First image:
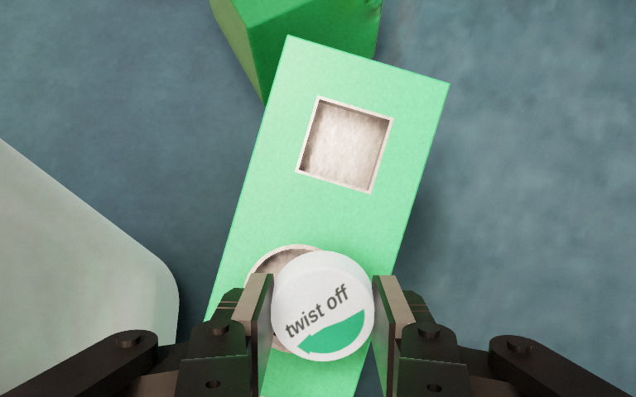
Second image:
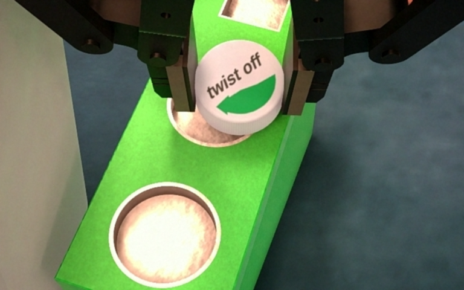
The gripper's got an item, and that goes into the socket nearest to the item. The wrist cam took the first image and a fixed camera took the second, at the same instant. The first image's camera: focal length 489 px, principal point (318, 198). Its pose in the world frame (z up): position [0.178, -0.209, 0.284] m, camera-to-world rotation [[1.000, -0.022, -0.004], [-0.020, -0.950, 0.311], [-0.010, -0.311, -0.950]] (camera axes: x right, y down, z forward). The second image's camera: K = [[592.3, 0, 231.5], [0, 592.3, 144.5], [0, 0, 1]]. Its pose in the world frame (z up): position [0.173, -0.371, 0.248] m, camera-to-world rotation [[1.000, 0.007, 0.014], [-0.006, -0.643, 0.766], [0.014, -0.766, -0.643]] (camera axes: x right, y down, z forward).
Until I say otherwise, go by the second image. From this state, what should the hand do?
Swing the item's back end 12 degrees away from the viewer, pivoting on its leading end. Move the item 8.3 mm to the left and 1.7 mm toward the viewer. Then guide it straight in.
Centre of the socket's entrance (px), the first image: (297, 299)
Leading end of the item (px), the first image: (322, 297)
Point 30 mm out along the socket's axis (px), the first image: (293, 327)
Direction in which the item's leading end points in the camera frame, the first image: [0.01, -0.26, 0.97]
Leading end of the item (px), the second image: (239, 93)
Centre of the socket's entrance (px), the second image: (216, 103)
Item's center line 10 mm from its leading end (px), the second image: (239, 82)
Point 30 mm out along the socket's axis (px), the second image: (215, 54)
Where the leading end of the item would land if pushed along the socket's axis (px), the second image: (238, 100)
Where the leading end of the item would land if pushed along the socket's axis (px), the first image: (322, 294)
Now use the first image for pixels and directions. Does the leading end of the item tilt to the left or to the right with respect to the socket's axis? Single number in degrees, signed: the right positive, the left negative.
0
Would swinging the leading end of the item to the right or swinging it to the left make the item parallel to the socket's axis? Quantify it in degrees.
0 degrees
